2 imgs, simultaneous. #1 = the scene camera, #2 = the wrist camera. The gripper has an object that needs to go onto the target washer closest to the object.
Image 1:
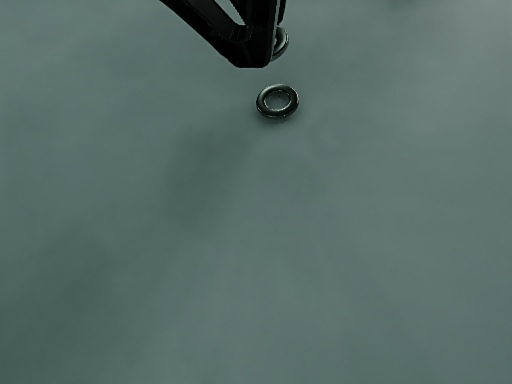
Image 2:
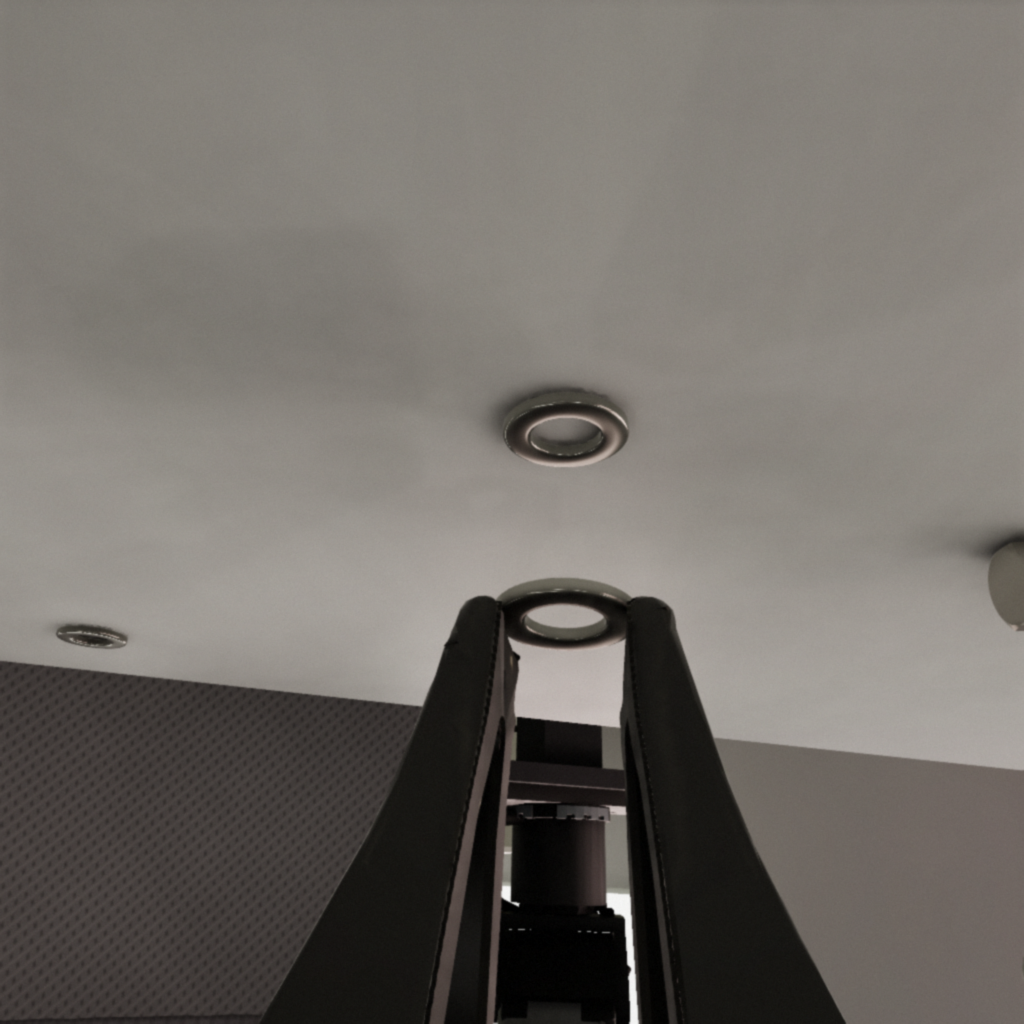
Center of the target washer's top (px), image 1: [277, 99]
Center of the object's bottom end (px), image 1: [263, 46]
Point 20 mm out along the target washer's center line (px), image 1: [272, 64]
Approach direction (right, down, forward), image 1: [0.14, 0.44, 0.89]
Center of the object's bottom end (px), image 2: [565, 610]
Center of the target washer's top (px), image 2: [565, 438]
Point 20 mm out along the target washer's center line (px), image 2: [566, 558]
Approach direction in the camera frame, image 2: [0.02, -0.90, 0.43]
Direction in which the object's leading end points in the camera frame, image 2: [0.05, -0.84, 0.54]
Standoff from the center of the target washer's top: 28.8 mm
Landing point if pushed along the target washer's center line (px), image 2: [563, 429]
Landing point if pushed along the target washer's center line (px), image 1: [271, 99]
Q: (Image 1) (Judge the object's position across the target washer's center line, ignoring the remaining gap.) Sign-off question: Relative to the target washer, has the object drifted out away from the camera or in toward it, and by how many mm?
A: Out away from the camera, 0.7 mm
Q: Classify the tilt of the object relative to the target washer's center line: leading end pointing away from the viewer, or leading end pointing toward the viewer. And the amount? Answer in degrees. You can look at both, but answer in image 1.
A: Toward, 1 degree
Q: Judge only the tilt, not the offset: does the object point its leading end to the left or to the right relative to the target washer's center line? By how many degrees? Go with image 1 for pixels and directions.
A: Right, 7 degrees
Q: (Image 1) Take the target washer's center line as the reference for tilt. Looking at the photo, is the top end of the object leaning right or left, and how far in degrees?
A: Left, 7°
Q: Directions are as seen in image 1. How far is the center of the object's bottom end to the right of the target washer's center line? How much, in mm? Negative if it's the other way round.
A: -2.6
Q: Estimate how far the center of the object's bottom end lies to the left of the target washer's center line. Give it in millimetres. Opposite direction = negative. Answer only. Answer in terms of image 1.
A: +2.6
